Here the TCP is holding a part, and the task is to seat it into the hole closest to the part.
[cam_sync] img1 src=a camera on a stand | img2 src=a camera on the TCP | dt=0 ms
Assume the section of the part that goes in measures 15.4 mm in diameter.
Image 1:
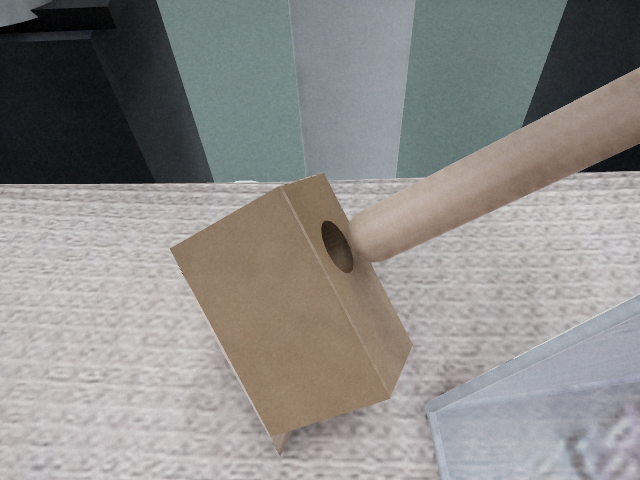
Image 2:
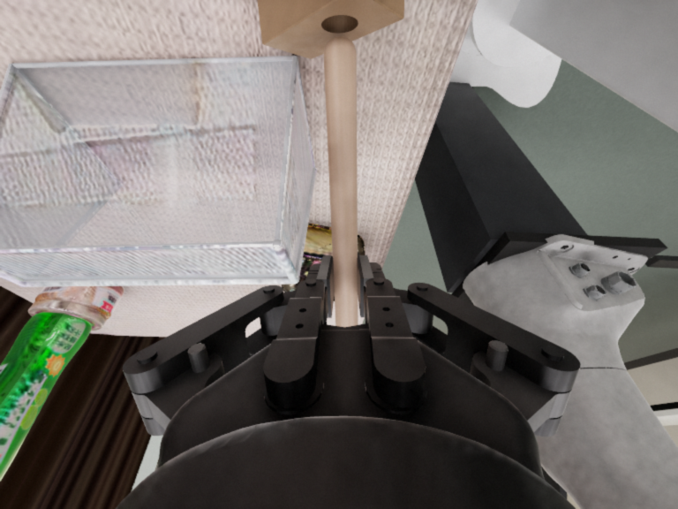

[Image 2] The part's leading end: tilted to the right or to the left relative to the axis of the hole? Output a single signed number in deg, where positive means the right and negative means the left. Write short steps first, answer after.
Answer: Leading end at (339, 40)
50 mm back along its center line: (342, 155)
If it were straight, that would be at (342, 156)
The difference has a component of 0.3 px to the left
At about 1.89 px/mm, that's 0.3 / 1.89 = 0.2 mm
Its rear end leans asin(0.2 / 50) = 0° that way
Final answer: 0

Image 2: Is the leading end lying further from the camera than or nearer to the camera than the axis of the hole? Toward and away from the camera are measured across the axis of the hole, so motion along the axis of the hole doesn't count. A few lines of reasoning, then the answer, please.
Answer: Image 2: leading end at (339, 40), hole at (339, 24)
Image 1: leading end at (356, 243), hole at (337, 246)
Let g be the gap along the axis, d the offset away from image 2's camera, and s the offset to the right in image 2
s ≈ -0.3 mm
In image 2 it looks 5.3 mm out along the axis: 0.93 g + 0.36 d = 5.3
In image 1 it looks 1.6 mm across the axis (down is positive): 0.62 d - 0.79 s = 1.6
Solving: g = 4.8 mm, d = 2.2 mm
Final answer: further

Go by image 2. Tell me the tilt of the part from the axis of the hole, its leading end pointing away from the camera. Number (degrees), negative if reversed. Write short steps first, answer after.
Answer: If it were straight, the part would be seen about 71° from end-on
It's seen about 69° from end-on
Its rear end leans 71 - 69 = 2° nearer to the camera, so its leading end points further from the camera
Final answer: +2
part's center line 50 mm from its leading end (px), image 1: (529, 159)
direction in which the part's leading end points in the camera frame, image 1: [-0.81, 0.41, 0.43]
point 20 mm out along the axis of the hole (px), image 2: (341, 77)
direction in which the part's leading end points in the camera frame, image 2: [-0.03, -0.94, -0.33]
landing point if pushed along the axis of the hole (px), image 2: (339, 27)
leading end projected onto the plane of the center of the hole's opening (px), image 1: (342, 250)

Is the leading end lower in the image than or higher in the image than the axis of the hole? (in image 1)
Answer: lower
